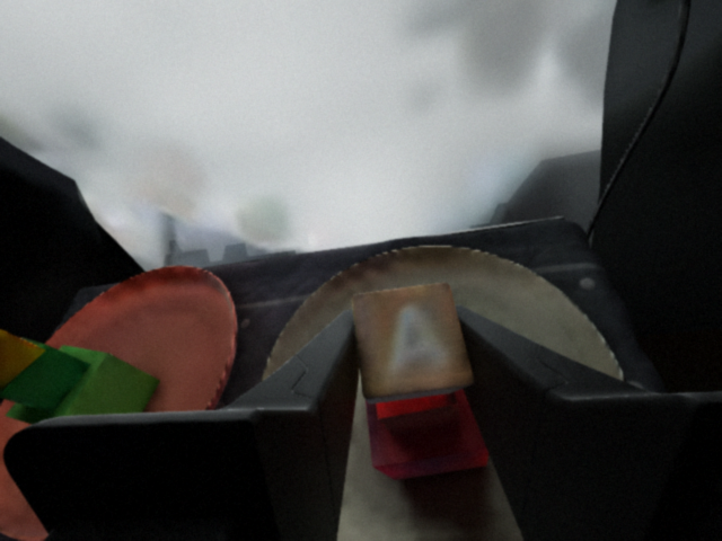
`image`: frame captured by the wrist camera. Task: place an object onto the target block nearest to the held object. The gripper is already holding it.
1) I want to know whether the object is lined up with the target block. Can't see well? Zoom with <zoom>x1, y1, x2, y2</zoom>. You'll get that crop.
<zoom>310, 260, 520, 470</zoom>
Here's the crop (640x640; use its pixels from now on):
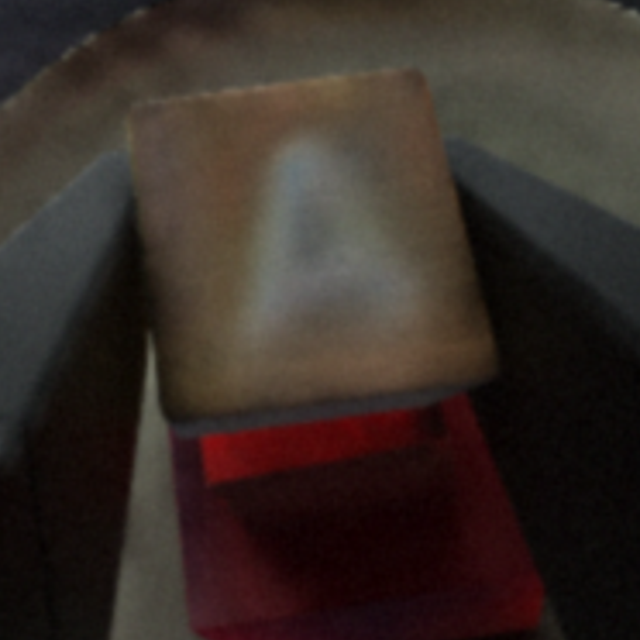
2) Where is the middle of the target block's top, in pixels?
(301, 342)
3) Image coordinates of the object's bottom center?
(282, 289)
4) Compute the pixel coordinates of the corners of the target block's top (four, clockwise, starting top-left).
(175, 260), (387, 214), (452, 439), (205, 485)
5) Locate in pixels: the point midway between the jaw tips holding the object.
(262, 191)
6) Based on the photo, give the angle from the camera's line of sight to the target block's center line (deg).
21°
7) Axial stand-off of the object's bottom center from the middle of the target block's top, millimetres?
16.9 mm
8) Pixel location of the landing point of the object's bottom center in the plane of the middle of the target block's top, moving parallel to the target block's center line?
(303, 341)
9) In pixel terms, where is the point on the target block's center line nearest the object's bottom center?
(281, 289)
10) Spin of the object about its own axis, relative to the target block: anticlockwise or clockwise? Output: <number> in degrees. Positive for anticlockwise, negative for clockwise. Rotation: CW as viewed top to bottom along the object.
-1
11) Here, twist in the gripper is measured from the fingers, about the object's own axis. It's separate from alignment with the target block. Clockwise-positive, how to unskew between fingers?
+5°
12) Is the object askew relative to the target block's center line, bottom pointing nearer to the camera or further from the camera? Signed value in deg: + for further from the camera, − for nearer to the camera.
16
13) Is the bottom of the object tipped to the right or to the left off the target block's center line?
left
